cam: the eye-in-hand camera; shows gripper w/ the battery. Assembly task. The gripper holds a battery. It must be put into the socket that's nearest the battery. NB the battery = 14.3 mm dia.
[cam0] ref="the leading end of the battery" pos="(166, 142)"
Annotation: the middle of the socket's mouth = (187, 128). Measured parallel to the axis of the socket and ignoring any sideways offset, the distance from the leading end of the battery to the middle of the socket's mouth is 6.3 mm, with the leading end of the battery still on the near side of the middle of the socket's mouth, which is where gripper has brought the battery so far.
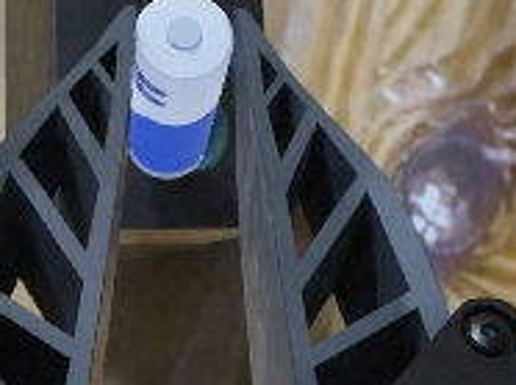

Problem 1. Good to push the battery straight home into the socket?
No. Swing the battery's back end 16 degrees toward the bottom of the picture and 15 degrees further from the camera, pivoting on its leading end. Move the battery 1 mm toward the top of the picture and 8 mm further from the camera. Then slide it straight in.
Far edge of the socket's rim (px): (221, 114)
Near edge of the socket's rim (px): (152, 143)
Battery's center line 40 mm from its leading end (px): (180, 59)
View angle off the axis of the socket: 26 degrees
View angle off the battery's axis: 19 degrees
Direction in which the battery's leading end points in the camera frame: [-0.08, 0.36, 0.93]
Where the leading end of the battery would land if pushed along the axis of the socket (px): (153, 148)
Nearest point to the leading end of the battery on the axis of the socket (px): (200, 123)
